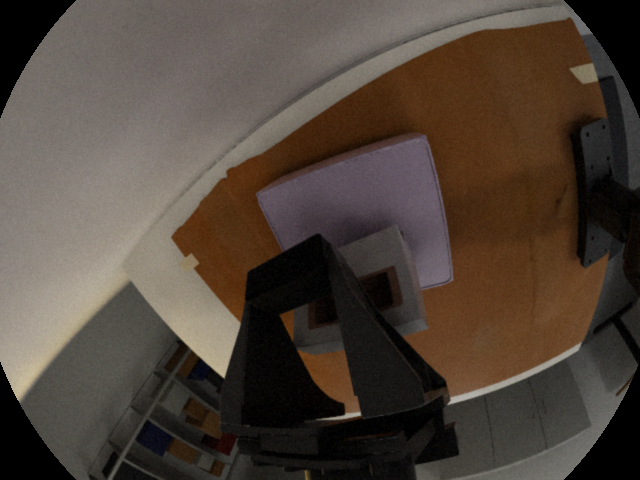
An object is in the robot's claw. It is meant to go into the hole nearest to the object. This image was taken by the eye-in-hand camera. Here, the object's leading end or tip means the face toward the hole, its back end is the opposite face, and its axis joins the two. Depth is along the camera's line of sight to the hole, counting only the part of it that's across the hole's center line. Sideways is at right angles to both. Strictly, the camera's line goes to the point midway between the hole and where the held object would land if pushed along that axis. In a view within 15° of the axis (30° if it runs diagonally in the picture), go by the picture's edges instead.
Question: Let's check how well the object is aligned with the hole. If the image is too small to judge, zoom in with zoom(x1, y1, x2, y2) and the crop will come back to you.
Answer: zoom(250, 170, 460, 380)
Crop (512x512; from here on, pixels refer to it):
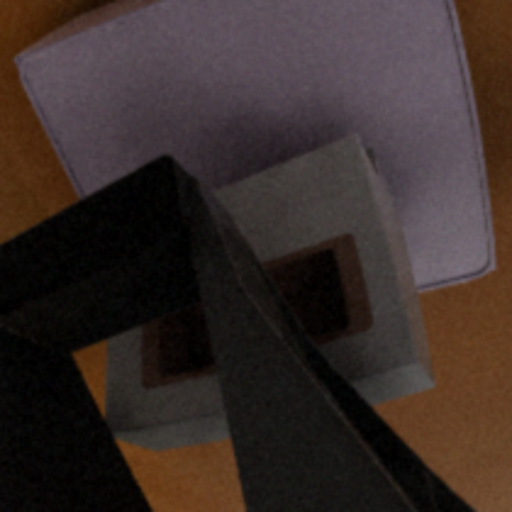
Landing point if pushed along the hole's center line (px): [199, 327]
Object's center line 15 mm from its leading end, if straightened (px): [103, 261]
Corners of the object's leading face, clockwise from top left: [63, 290], [230, 211], [246, 285], [63, 358]
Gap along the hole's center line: 25.9 mm
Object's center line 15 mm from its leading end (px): [102, 262]
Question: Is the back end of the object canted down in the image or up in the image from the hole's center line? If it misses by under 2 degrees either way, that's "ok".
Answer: ok
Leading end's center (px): [143, 289]
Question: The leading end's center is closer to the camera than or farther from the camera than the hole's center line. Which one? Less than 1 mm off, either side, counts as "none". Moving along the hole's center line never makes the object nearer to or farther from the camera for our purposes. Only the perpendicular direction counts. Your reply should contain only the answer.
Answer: Farther
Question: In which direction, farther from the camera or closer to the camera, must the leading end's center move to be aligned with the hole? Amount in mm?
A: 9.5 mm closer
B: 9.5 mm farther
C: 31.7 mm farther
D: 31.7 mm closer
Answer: A
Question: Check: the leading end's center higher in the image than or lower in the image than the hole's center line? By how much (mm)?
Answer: 9.3 mm lower
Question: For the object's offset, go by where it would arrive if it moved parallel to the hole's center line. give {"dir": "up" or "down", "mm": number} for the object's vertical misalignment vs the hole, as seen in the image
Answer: {"dir": "down", "mm": 9.3}
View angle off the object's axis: 44.5 degrees
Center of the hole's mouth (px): [244, 316]
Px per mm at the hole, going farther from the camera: 3.2
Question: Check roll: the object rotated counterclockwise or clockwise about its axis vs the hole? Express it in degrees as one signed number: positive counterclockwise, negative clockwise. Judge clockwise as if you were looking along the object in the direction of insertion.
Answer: 5.3
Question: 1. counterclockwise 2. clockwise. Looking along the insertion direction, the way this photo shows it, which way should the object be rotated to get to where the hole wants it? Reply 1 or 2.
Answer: 2
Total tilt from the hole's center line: 0.7 degrees
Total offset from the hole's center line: 13.3 mm
